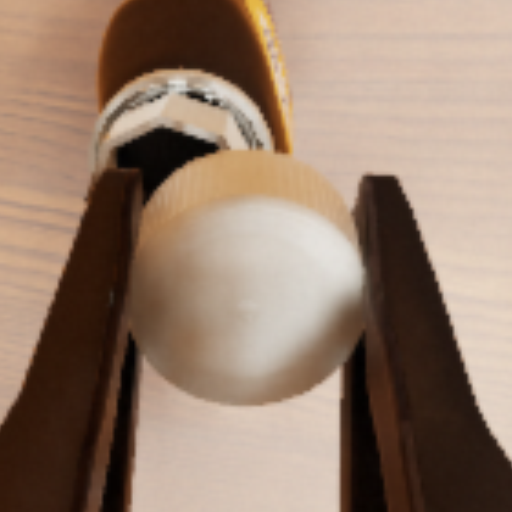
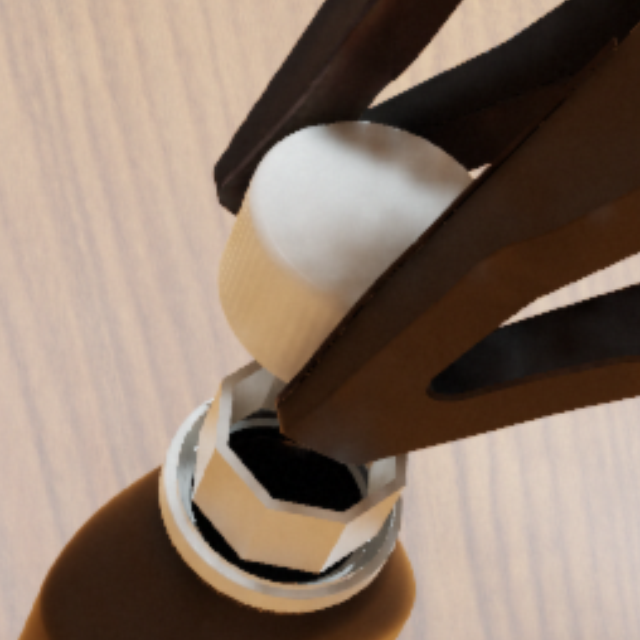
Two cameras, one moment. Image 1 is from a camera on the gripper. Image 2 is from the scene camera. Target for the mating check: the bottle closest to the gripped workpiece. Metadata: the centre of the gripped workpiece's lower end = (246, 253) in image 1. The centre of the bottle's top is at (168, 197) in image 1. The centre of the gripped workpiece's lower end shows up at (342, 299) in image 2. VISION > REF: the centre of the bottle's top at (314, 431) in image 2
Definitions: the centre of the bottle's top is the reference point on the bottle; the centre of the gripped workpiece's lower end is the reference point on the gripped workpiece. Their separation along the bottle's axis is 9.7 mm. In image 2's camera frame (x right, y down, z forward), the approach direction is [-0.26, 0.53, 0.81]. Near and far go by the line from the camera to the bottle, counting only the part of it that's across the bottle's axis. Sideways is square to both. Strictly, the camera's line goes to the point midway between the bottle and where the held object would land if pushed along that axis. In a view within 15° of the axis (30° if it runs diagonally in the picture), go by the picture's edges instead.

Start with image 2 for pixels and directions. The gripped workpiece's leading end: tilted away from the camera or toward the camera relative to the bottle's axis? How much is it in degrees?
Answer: 3° toward
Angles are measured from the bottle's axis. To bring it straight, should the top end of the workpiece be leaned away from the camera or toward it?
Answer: Lean it 3 degrees toward the camera.
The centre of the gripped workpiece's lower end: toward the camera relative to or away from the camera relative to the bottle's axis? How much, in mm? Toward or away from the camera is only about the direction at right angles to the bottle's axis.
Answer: 11.8 mm away
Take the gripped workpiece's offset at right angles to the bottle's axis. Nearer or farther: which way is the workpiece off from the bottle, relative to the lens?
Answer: Farther
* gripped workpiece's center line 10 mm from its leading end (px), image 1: (246, 288)
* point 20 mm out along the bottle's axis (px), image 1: (146, 257)
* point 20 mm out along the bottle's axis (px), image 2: (360, 339)
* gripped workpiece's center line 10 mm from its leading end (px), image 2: (365, 246)
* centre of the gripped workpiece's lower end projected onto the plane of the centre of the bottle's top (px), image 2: (321, 344)
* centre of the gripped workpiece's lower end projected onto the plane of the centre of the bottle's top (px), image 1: (249, 224)
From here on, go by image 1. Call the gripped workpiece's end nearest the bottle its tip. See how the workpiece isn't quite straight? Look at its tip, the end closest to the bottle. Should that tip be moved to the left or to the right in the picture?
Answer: Right
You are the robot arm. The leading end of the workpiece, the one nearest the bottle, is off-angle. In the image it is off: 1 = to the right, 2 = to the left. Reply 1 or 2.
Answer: 2
